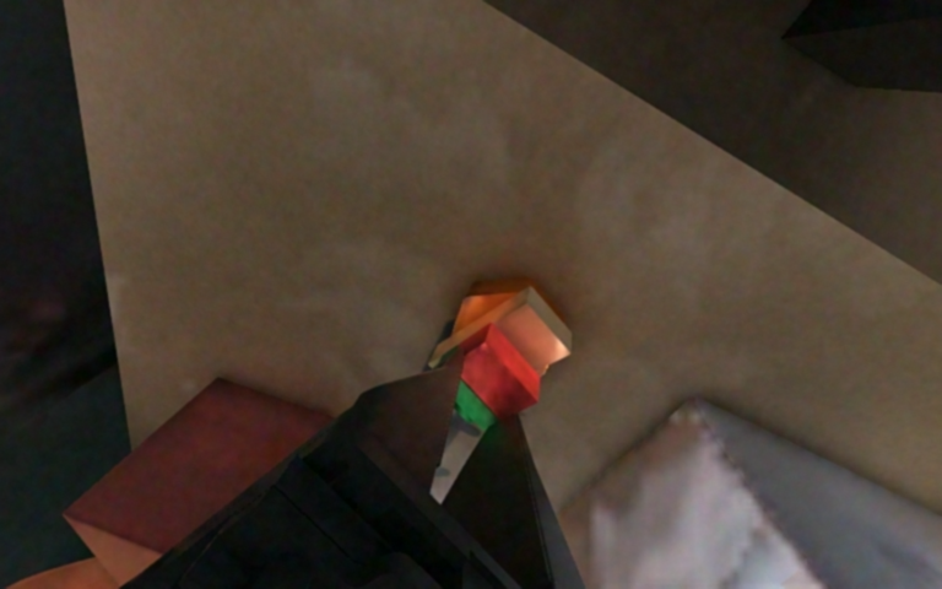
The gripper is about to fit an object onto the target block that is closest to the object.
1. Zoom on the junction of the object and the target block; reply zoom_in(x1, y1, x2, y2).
zoom_in(360, 160, 670, 470)
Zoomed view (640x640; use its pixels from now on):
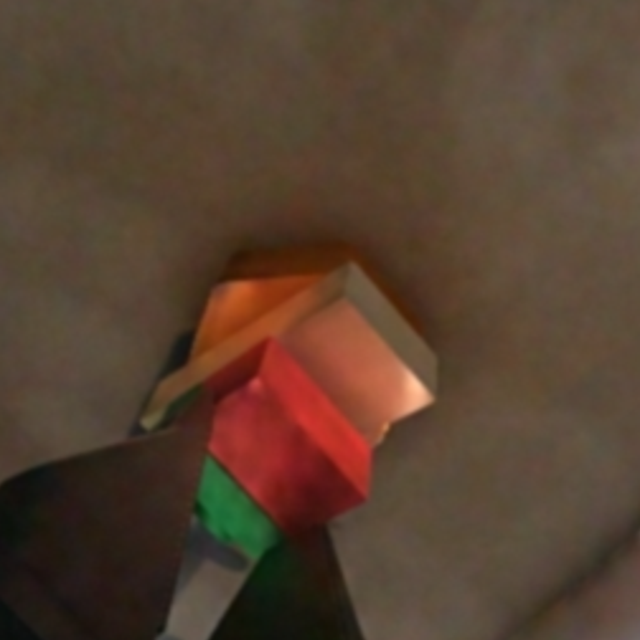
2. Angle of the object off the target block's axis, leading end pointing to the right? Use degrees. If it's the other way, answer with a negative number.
-0.5
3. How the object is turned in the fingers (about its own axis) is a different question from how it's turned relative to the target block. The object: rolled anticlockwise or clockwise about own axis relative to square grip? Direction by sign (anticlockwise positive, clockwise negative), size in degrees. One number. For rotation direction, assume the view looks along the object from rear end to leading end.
+0.1
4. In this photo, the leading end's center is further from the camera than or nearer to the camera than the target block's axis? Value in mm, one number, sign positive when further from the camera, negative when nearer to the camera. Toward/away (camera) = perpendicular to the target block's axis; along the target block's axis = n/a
-0.1
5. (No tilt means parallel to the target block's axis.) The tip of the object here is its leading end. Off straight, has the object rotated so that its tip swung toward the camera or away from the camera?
Away from the camera
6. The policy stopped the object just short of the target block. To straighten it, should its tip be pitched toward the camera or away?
Its tip should be pitched toward the camera.
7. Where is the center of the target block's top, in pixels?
(277, 413)
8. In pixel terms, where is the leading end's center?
(269, 424)
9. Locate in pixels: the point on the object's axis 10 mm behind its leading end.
(260, 454)
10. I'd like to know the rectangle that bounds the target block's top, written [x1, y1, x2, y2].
[135, 294, 439, 507]
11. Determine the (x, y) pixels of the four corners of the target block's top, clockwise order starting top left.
(135, 422), (344, 294), (439, 402), (223, 507)
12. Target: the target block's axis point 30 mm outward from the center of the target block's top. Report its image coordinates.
(245, 523)
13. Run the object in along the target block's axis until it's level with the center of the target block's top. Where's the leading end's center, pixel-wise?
(273, 411)
